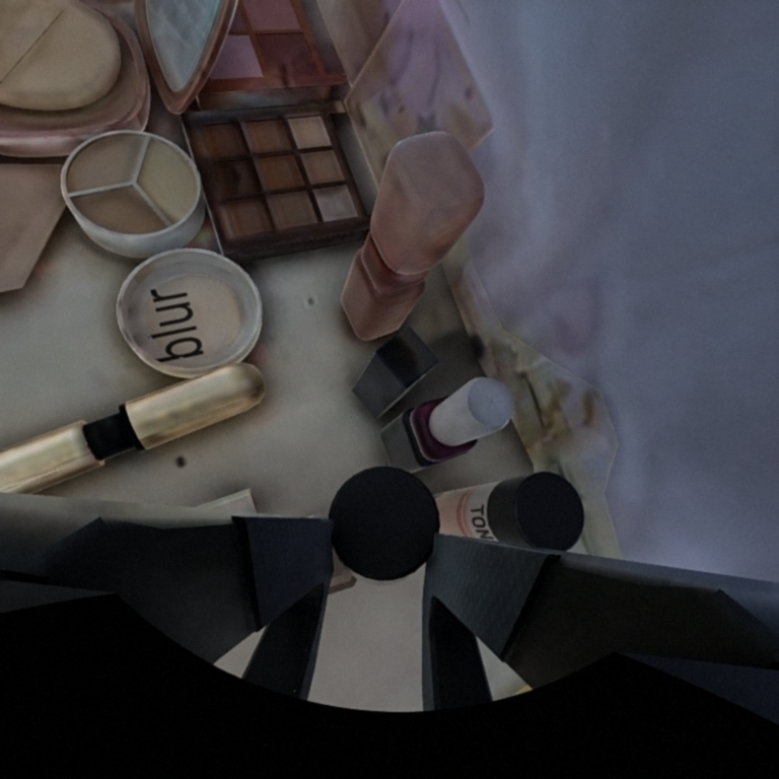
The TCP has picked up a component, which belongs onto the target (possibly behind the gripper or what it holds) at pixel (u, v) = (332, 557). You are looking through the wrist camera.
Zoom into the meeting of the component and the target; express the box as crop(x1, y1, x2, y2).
crop(210, 390, 460, 640)
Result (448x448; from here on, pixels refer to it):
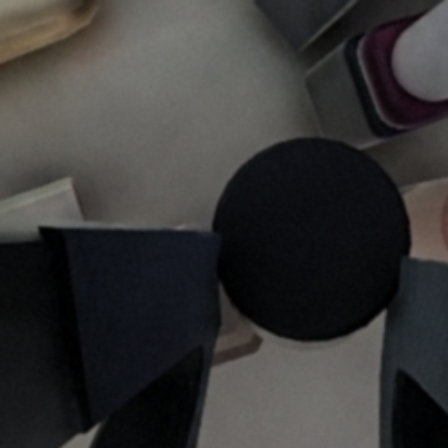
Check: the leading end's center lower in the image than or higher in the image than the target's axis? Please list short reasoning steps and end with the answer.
Leading end at (307, 258), target at (219, 299)
Gap along the axis ≈ 9.9 mm
Pushed straight on, it lands at (289, 257)
Its miss has a component of 41.8 px up in the image
Scale that way ≈ 8.51 px/mm
Offset = 41.8 / 8.51 = 4.9 mm
So: higher
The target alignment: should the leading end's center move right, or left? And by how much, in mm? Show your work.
Leading end at (307, 258), target at (219, 299)
Gap along the axis ≈ 9.9 mm
Pushed straight on, it lands at (289, 257)
Its miss has a component of 68.2 px right
Scale that way ≈ 7.99 px/mm
Offset = 68.2 / 7.99 = 8.5 mm
So: left, 8.5 mm
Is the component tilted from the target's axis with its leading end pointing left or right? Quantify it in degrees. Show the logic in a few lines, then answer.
Leading end at (307, 258)
10 mm back along its center line: (310, 243)
If it were straight, that would be at (329, 259)
The difference has a component of 18.9 px left
At about 9.31 px/mm, that's 18.9 / 9.31 = 2.0 mm
Its back end leans asin(2.0 / 10) = 12° that way, so its leading end points right
So: right, 12°
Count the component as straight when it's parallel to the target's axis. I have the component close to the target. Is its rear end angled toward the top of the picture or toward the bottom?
Top
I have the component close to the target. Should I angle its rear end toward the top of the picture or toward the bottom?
Bottom
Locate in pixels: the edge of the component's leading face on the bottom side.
(307, 351)
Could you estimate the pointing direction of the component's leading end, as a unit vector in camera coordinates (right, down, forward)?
[-0.04, 0.43, 0.90]
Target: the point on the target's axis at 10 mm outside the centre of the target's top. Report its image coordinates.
(232, 305)
